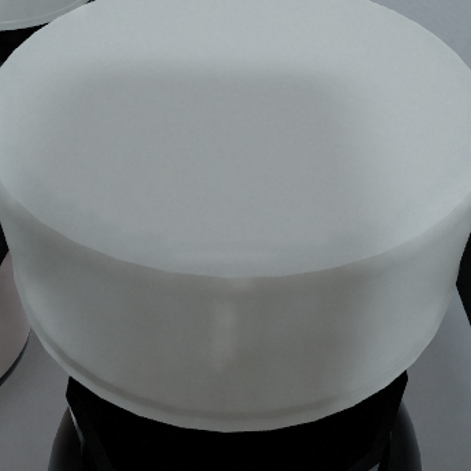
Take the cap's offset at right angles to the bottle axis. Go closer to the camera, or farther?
Closer.
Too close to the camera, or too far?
Too far.
